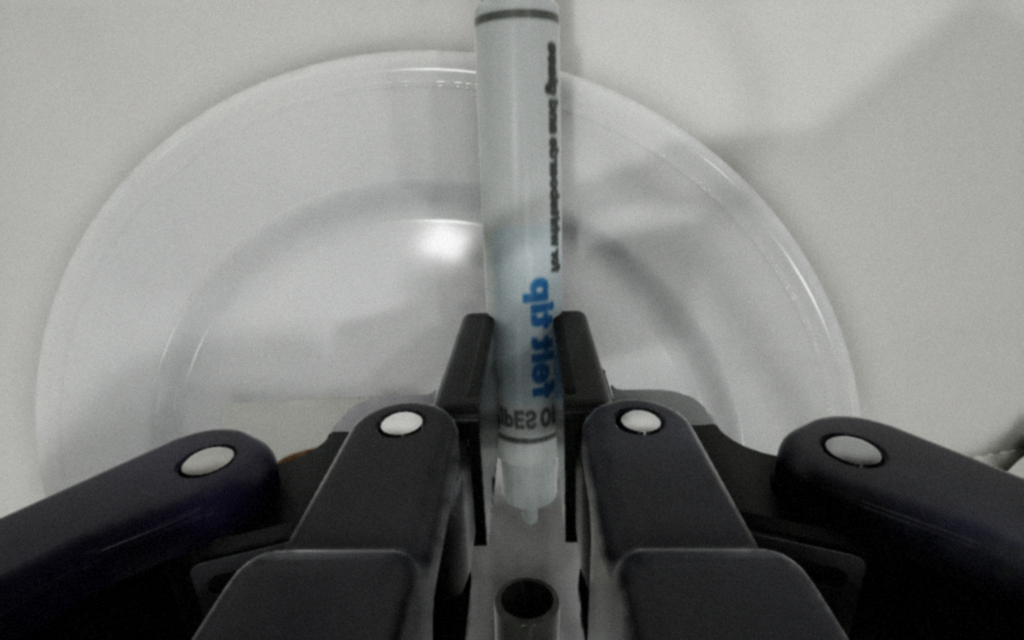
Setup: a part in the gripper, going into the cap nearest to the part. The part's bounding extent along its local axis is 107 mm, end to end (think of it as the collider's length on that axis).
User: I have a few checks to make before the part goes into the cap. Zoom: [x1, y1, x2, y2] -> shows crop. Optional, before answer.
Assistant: [400, 280, 760, 640]
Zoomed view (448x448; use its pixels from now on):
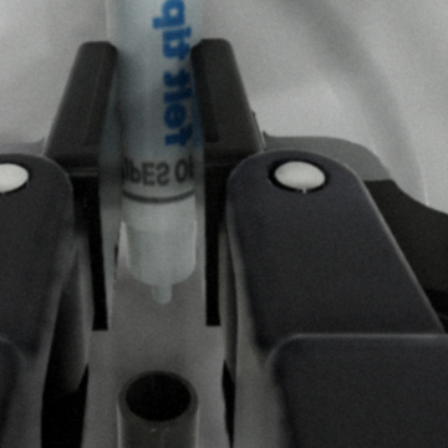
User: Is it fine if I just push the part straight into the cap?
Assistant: No. Tilt the part's back end 7° farther from the camera, pivoting on its leading end. Move the part 0.8 mm left and 3.4 mm farther from the camera. Then guide it straight in.
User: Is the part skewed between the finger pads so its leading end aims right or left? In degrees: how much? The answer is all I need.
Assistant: 0°
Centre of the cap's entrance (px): (158, 396)
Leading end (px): (162, 302)
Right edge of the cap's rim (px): (190, 397)
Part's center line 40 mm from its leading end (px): (156, 85)
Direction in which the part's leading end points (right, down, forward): [0.03, 0.95, 0.31]
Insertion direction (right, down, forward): [0.01, 0.98, 0.20]
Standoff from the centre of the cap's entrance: 21.5 mm
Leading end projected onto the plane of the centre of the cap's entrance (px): (162, 410)
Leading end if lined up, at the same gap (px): (157, 290)
